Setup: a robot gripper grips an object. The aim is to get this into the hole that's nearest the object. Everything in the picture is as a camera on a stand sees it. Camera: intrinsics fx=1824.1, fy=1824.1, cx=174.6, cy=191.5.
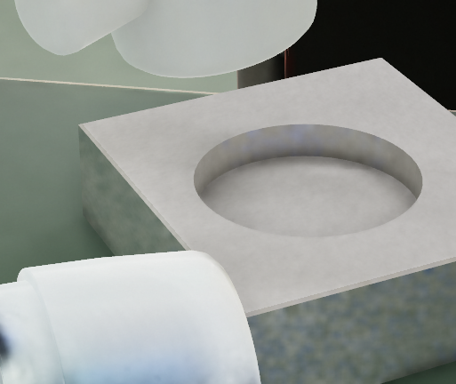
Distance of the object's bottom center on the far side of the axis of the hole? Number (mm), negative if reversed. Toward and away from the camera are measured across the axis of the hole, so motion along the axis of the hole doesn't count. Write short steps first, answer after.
Bottom at [218, 35], hole at [307, 177]
Gap along the axis ≈ 31.8 mm
Pushed straight in, it lands at [219, 140]
Its miss has a component of 36.9 px to the far side
Scale that way ≈ 1.8 px/mm
Offset = 36.9 / 1.8 = 20.5 mm
Final answer: 20.5

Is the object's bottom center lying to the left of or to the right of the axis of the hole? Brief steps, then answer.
Bottom at [218, 35], hole at [307, 177]
Gap along the axis ≈ 31.8 mm
Pushed straight in, it lands at [219, 140]
Its miss has a component of 88.3 px left
Scale that way ≈ 3.72 px/mm
Offset = 88.3 / 3.72 = 23.7 mm
Final answer: Left

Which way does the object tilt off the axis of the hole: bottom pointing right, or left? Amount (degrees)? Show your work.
Bottom at [218, 35]
10 mm back along its center line: [211, 1]
If it were straight, that would be at [218, 0]
The difference has a component of 7.0 px left
At about 3.8 px/mm, that's 7.0 / 3.8 = 1.8 mm
Its back end leans asin(1.8 / 10) = 10° that way, so its bottom points right
Final answer: Right, 10 degrees

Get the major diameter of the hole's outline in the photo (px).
229 px

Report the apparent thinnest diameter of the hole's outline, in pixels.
113 px

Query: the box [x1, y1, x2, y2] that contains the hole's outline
[193, 124, 422, 237]

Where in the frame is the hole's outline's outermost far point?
[305, 124]

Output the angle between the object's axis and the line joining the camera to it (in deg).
65 degrees

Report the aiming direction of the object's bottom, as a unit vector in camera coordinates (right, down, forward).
[0.20, 0.85, 0.49]

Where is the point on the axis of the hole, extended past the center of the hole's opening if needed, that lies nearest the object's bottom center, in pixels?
[309, 69]

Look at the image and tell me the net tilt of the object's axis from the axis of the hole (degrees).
11 degrees
